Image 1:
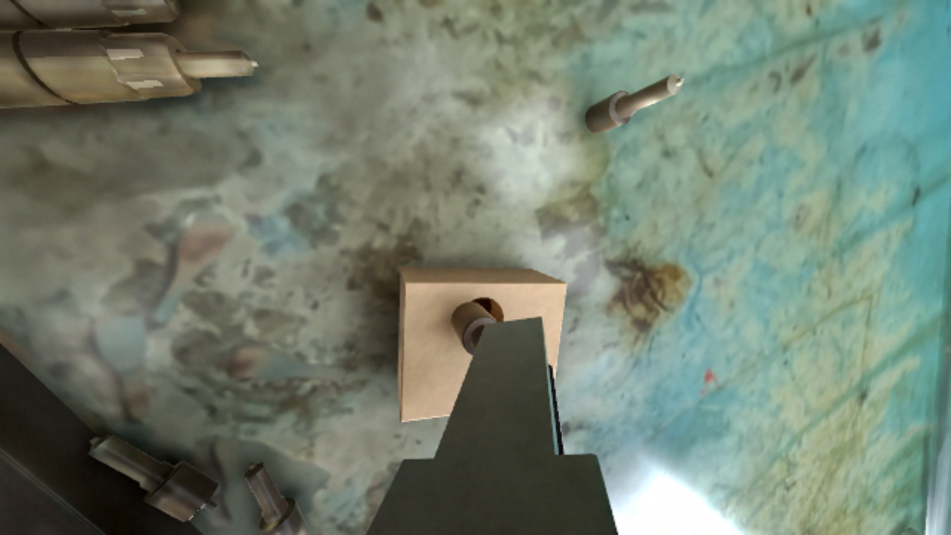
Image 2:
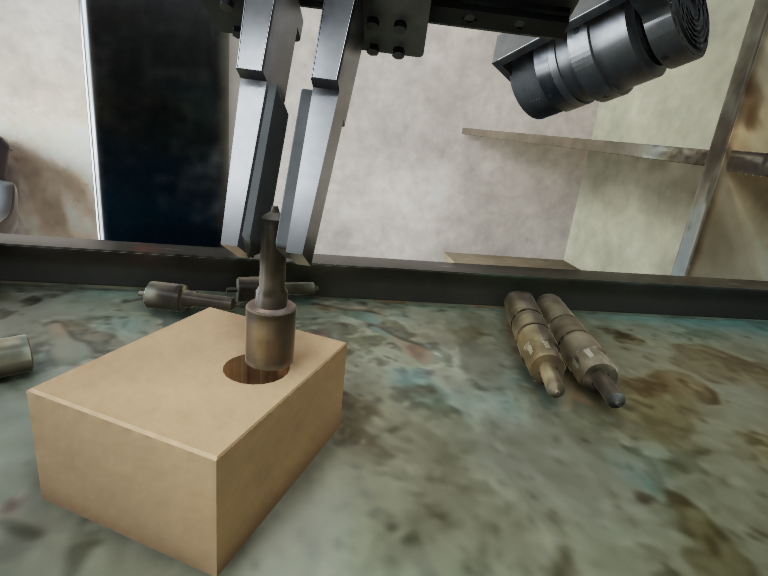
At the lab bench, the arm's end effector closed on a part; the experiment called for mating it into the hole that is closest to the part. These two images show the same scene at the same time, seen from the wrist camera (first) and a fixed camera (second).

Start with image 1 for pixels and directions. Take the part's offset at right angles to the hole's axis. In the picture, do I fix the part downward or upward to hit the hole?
Fix it downward in the picture.

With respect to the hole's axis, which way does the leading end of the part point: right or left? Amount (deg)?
1° left

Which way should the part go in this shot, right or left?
It should go right.

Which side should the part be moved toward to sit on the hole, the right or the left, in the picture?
right
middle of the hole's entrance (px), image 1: (481, 320)
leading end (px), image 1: (468, 319)
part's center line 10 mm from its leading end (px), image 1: (476, 328)
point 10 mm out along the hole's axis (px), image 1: (490, 330)
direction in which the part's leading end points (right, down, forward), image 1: [-0.29, -0.17, 0.94]
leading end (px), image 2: (269, 359)
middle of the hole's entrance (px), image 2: (256, 367)
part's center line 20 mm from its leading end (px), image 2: (271, 295)
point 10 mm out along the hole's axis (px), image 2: (257, 335)
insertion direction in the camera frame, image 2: [-0.11, 0.94, 0.32]
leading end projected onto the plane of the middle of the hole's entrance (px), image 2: (269, 360)
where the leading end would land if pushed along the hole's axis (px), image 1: (468, 318)
